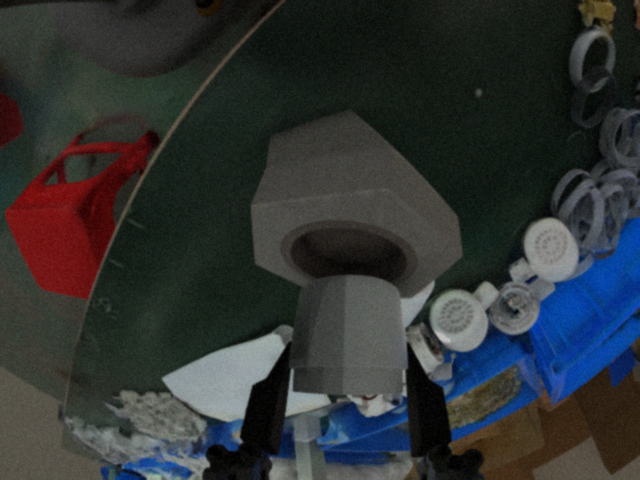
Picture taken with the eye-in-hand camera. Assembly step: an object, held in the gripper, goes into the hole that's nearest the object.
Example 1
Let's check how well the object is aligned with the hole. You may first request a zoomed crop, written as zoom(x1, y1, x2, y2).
zoom(260, 180, 530, 450)
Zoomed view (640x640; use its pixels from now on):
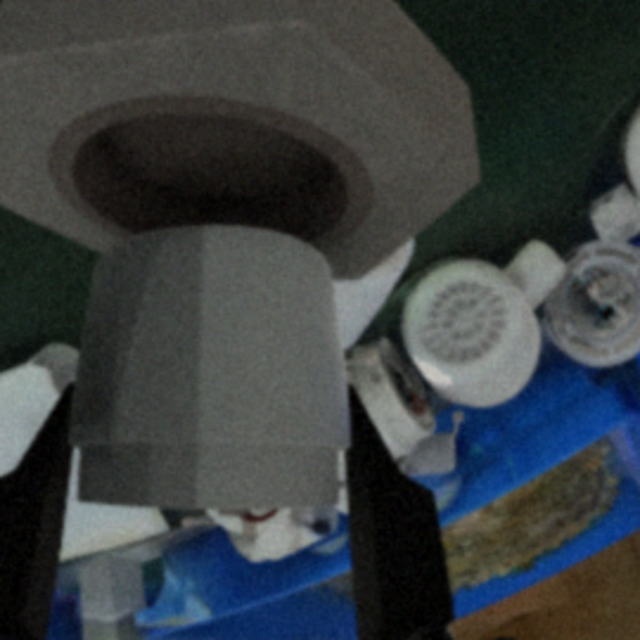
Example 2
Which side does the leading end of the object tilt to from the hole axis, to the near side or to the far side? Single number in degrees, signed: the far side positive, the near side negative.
-3
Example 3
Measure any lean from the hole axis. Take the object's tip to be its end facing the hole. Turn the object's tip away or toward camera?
away
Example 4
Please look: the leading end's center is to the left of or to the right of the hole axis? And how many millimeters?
Right, 3 mm
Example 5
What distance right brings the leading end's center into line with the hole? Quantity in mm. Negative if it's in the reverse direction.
-3
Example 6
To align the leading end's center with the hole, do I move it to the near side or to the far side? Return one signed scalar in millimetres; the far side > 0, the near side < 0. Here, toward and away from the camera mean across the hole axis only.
-22
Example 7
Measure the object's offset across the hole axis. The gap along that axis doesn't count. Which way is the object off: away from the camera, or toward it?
away
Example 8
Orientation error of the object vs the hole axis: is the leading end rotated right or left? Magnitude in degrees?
Left, 7 deg
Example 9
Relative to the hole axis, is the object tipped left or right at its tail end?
Right
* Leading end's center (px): (212, 263)
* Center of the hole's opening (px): (208, 195)
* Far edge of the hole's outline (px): (202, 251)
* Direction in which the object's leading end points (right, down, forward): [0.05, -0.87, 0.49]
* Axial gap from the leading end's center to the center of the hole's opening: 6 mm
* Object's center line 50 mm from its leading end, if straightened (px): (181, 479)
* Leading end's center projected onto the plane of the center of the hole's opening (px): (215, 241)
